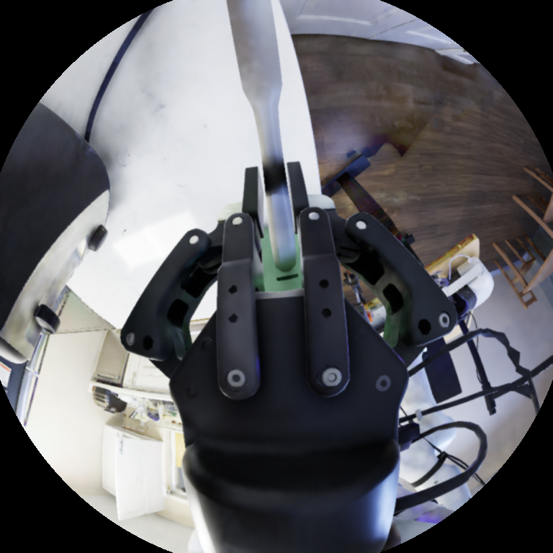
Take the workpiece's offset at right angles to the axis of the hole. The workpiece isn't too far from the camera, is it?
Yes, it is.
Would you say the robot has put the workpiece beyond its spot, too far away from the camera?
Yes
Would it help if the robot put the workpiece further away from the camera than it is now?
No
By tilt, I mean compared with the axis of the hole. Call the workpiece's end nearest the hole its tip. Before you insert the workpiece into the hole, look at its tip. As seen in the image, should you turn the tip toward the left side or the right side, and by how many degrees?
The right side, 6 degrees
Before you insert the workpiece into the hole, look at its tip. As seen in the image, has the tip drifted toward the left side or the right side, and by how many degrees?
The left side, 6 degrees
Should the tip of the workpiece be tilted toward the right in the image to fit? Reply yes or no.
yes
